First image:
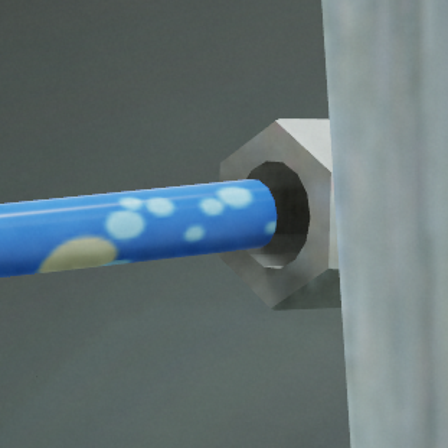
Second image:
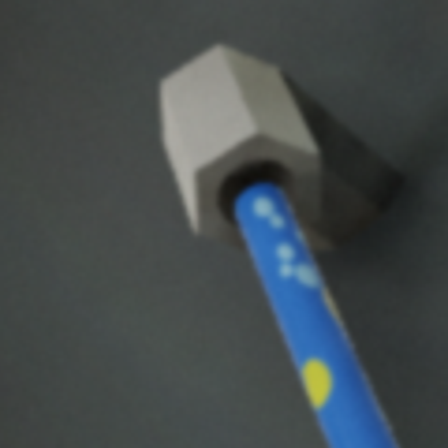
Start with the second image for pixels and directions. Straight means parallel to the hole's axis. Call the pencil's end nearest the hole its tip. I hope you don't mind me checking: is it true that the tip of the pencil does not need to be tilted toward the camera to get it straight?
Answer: Yes

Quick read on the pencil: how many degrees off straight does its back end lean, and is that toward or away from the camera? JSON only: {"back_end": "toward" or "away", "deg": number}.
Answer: {"back_end": "away", "deg": 6}
